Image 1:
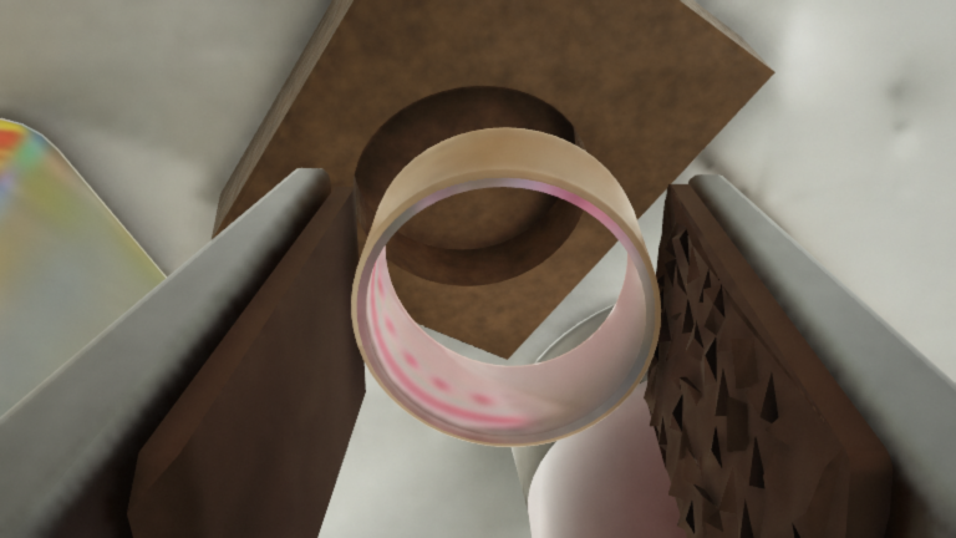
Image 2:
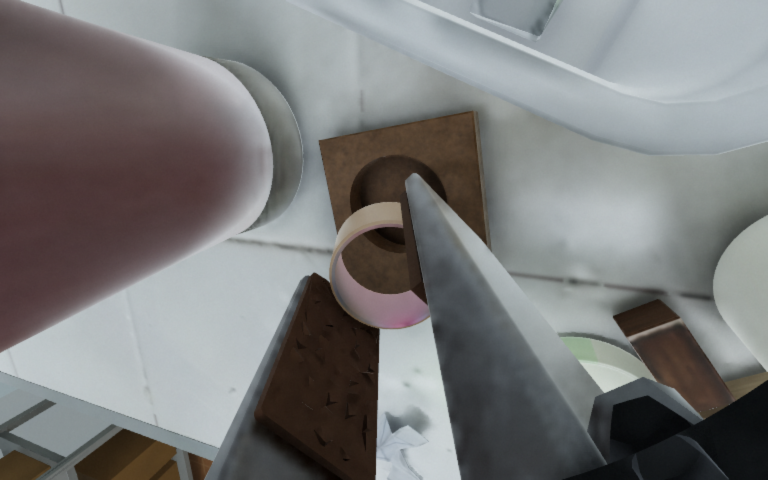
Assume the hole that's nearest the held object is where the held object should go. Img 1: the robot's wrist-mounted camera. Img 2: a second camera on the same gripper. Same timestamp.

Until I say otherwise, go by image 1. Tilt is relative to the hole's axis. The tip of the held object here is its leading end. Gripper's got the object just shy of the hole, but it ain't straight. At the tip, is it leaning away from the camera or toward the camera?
Away

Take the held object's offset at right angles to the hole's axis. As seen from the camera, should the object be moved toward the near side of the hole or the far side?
far

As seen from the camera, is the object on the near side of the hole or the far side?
near

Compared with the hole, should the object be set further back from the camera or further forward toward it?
Further back

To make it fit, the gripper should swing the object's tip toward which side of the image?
Left

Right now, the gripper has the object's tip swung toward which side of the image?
Right
